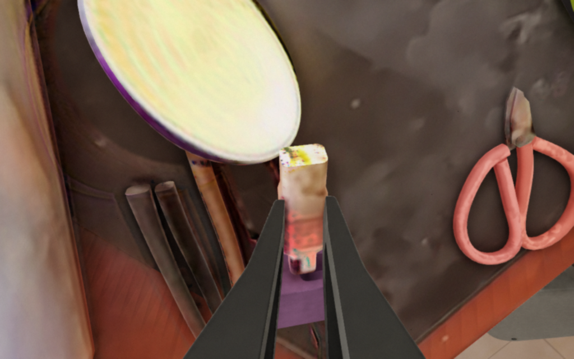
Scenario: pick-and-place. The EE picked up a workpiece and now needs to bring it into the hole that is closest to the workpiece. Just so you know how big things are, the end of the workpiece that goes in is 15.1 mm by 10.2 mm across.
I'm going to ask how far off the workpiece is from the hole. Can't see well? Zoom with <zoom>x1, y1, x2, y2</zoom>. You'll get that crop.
<zoom>210, 170, 370, 330</zoom>
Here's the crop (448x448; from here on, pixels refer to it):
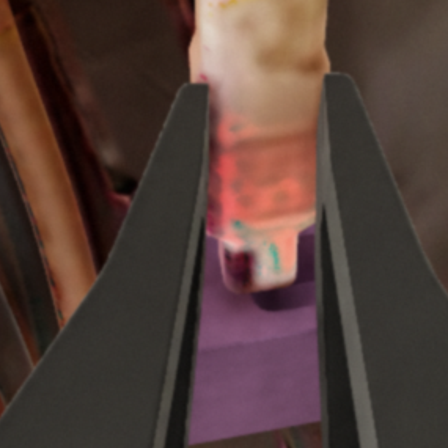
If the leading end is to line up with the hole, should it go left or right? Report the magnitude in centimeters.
0.73 cm right
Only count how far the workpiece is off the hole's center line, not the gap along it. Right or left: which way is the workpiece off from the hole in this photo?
It's off to the left.
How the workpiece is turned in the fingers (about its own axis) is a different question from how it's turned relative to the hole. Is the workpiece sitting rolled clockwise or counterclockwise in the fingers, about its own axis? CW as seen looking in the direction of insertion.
counterclockwise
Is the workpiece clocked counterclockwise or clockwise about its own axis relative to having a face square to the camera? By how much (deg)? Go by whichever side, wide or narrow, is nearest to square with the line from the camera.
10° counterclockwise
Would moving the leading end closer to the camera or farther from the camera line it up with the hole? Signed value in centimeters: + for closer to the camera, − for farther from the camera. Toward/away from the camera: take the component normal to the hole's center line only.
-0.43
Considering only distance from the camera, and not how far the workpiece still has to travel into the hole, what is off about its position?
It is too close to the camera
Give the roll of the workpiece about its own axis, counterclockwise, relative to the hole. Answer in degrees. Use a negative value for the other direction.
-2
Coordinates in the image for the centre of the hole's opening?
(303, 270)
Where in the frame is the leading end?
(257, 263)
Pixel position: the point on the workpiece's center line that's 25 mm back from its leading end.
(256, 152)
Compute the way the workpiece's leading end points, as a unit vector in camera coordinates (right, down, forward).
[0.03, 0.75, 0.66]
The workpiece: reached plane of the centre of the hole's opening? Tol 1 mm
no
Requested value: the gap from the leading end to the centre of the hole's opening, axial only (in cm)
0.72
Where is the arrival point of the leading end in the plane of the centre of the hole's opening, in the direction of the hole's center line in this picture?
(257, 291)
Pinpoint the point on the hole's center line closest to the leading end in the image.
(304, 241)
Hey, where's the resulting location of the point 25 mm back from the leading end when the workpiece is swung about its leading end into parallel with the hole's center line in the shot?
(255, 151)
